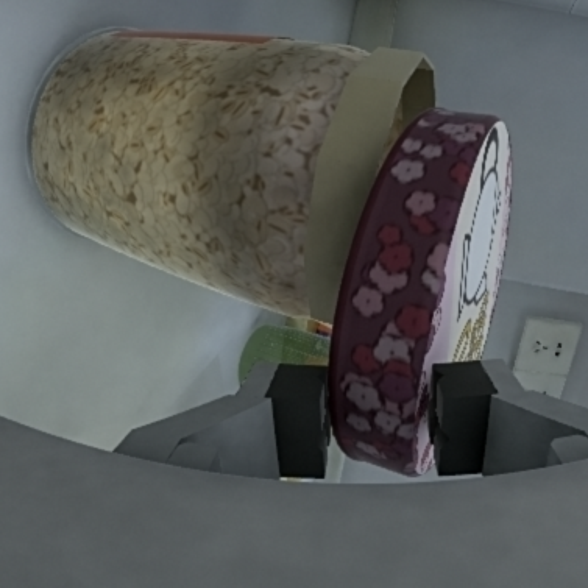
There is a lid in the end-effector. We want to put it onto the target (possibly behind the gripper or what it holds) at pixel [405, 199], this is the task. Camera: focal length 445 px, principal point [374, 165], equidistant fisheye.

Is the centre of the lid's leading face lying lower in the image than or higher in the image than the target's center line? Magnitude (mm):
lower, 26.0 mm
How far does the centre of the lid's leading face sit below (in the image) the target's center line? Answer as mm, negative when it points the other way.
26.0
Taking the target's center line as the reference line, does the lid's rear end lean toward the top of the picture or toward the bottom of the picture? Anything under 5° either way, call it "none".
none
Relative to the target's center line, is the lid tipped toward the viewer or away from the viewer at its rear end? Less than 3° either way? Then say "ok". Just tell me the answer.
toward
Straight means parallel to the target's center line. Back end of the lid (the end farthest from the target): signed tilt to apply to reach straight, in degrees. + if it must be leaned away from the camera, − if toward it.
10°
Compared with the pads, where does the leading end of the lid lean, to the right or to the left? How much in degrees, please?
left, 64°
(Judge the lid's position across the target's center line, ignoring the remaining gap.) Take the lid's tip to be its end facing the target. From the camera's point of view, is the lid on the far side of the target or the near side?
The near side
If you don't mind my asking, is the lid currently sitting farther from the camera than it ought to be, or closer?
closer
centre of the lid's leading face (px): [416, 288]
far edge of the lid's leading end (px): [454, 282]
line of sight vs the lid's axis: 74°
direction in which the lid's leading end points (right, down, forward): [-0.90, -0.12, 0.41]
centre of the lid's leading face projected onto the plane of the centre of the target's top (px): [379, 279]
